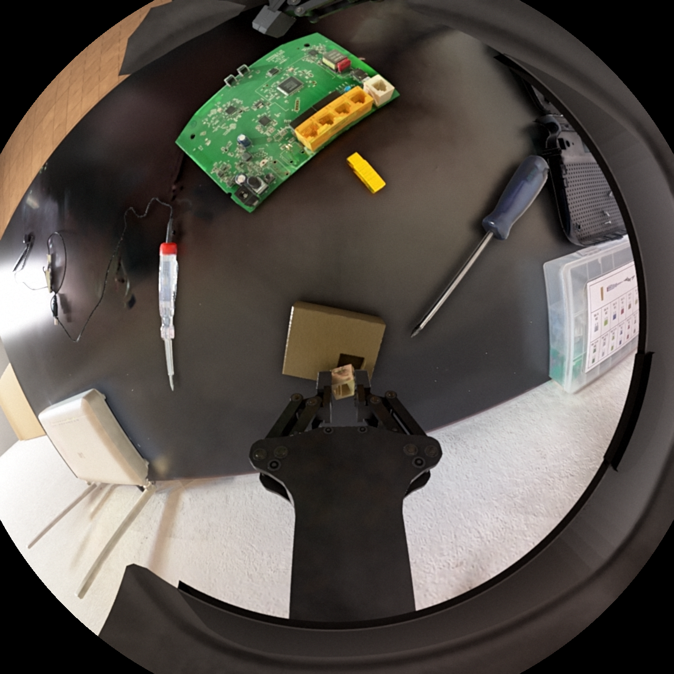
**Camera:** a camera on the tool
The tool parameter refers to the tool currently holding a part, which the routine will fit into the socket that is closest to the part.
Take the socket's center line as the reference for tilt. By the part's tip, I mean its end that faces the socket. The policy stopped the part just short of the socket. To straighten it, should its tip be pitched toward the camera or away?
Its tip should be pitched away from the camera.

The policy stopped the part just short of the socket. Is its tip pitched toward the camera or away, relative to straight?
Its tip is pitched toward the camera.

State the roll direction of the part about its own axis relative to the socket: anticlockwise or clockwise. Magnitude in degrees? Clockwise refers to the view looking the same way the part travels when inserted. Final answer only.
32° anticlockwise

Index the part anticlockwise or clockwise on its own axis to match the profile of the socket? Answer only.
Clockwise

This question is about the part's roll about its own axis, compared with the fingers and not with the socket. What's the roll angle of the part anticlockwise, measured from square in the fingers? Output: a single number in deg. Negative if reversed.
19

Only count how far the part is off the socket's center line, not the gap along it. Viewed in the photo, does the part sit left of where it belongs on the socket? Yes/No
Yes

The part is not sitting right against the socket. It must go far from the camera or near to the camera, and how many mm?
Near to the camera, by 4 mm.
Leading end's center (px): x=343, y=374
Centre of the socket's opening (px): x=351, y=365
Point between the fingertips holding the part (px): x=342, y=375
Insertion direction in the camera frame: [0.00, -0.32, 0.95]
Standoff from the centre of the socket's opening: 4 mm
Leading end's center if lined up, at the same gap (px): x=351, y=367
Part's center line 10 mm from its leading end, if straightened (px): x=344, y=381
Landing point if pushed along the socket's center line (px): x=343, y=371
